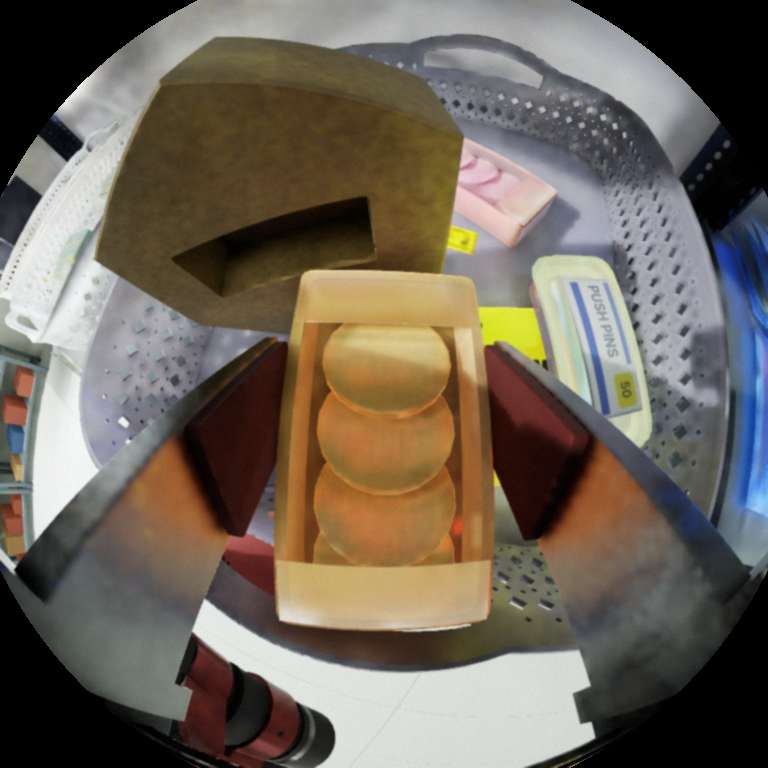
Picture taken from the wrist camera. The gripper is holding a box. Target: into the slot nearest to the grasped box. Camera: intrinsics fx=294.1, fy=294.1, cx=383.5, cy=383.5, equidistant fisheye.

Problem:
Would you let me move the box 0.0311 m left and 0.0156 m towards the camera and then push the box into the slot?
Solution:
Not yet. Tilt the box's tail end 9° right and 6° away from the camera, pivoting on its leading end. Turn it 8° counterclockwise, as seen from its tail end. Then make that move, and push it straight in.

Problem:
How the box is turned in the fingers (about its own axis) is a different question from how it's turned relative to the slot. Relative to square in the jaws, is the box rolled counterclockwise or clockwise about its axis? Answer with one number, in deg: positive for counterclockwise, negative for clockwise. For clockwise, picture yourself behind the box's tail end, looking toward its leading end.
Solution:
-2

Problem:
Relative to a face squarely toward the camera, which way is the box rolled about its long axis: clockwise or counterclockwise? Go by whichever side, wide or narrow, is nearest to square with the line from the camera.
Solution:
Clockwise
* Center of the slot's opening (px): (276, 253)
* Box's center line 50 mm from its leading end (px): (384, 459)
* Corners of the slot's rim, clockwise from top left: (169, 258), (367, 195), (379, 260), (220, 298)
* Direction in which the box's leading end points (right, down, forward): [0.01, -0.95, 0.32]
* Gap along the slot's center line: 0.0072 m
